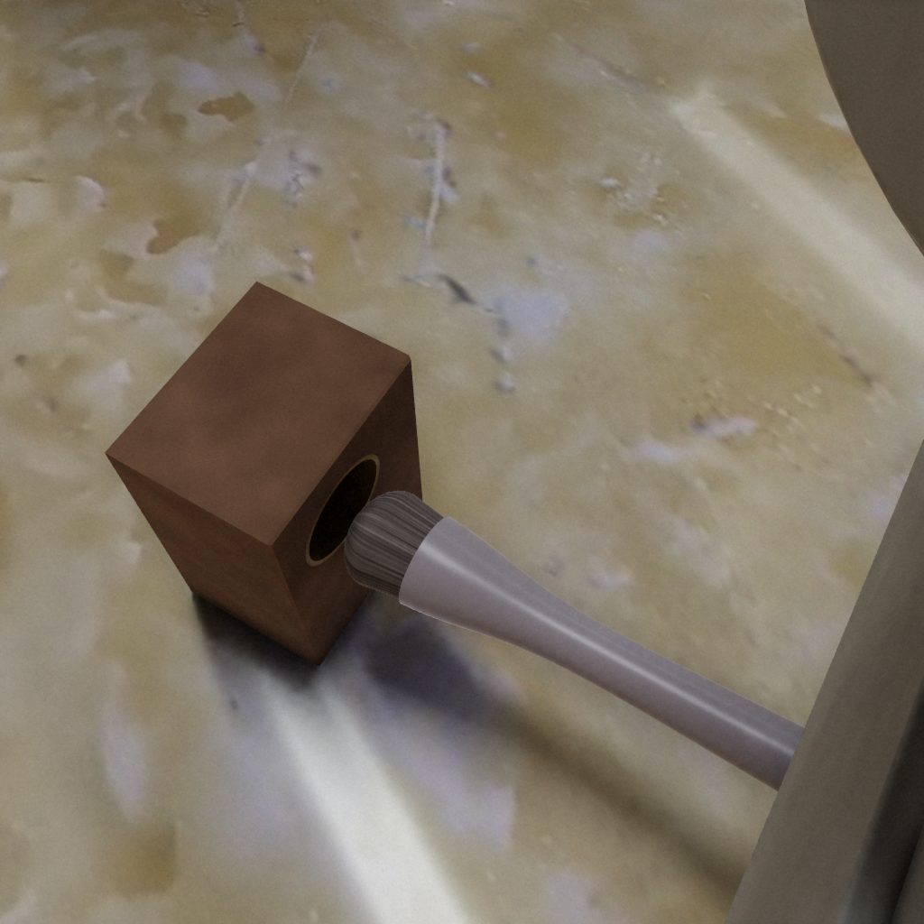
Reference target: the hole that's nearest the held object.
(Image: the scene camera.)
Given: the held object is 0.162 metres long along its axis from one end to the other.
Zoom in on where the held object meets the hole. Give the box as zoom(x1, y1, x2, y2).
zoom(180, 400, 660, 880)
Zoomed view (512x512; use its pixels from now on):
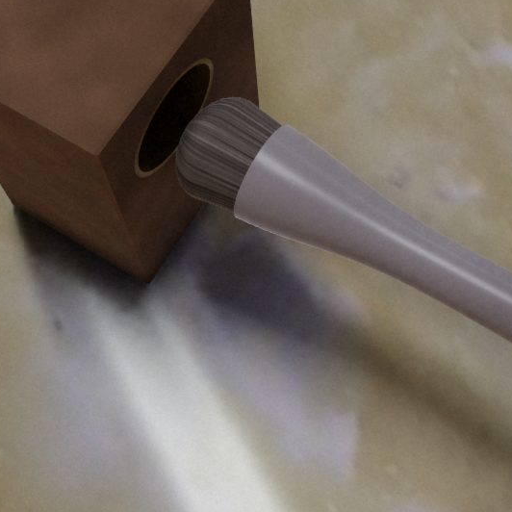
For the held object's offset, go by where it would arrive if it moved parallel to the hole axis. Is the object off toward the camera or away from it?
away
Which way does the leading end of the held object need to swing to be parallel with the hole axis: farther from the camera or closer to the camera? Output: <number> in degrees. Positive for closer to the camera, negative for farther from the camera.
1
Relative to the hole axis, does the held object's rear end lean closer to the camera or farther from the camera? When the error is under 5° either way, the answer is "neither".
neither
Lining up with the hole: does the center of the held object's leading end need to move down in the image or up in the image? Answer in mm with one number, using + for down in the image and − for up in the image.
-0.8
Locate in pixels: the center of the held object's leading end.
(188,130)
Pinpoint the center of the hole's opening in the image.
(175,117)
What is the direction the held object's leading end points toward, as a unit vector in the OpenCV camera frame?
[-0.86, -0.44, 0.27]
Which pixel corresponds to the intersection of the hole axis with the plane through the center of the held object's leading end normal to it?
(187,124)
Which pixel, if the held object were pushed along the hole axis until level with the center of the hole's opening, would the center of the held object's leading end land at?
(175,123)
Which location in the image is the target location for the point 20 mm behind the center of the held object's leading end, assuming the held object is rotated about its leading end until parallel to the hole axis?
(302,192)
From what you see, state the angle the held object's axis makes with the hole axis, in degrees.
1
